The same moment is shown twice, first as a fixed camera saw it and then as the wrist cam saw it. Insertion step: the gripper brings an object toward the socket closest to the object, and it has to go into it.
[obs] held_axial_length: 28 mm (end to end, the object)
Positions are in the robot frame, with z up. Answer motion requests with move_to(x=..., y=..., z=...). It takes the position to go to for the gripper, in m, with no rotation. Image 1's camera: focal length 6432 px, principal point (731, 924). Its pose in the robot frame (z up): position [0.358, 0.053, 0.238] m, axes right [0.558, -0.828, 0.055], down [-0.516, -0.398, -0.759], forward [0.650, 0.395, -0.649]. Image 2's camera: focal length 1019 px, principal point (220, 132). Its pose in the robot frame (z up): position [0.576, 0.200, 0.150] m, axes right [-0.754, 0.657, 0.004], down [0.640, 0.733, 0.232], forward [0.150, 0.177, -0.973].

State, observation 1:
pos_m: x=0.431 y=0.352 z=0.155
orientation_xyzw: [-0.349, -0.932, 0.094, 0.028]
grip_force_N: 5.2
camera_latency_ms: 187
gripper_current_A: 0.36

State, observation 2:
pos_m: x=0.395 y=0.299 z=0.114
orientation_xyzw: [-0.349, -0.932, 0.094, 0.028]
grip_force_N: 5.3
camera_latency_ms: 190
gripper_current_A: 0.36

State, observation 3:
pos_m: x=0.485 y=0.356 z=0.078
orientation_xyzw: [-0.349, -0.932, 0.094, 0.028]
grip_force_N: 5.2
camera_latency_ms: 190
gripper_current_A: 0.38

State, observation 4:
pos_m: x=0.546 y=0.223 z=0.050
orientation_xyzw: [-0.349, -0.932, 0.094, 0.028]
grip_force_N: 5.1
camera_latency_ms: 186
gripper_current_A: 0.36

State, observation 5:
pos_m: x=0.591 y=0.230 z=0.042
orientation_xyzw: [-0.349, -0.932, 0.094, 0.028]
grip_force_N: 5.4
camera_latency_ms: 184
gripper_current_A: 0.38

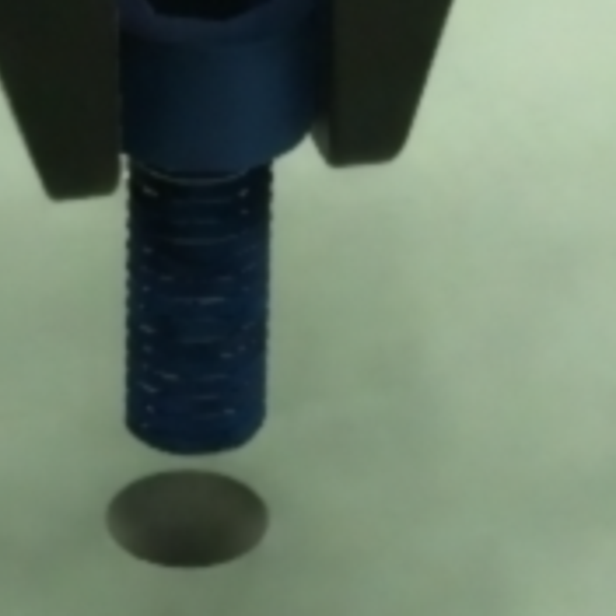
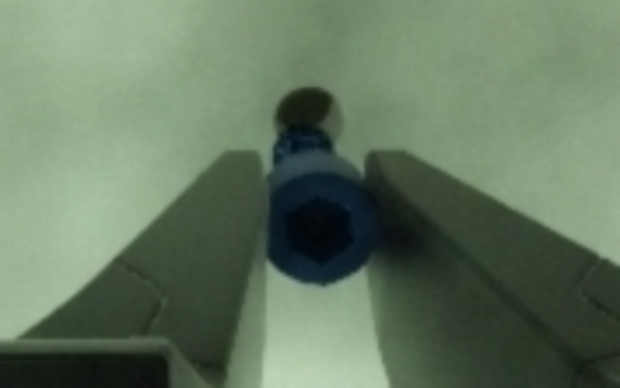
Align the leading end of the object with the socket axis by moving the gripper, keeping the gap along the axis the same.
move_to(x=0.588, y=0.228, z=0.042)
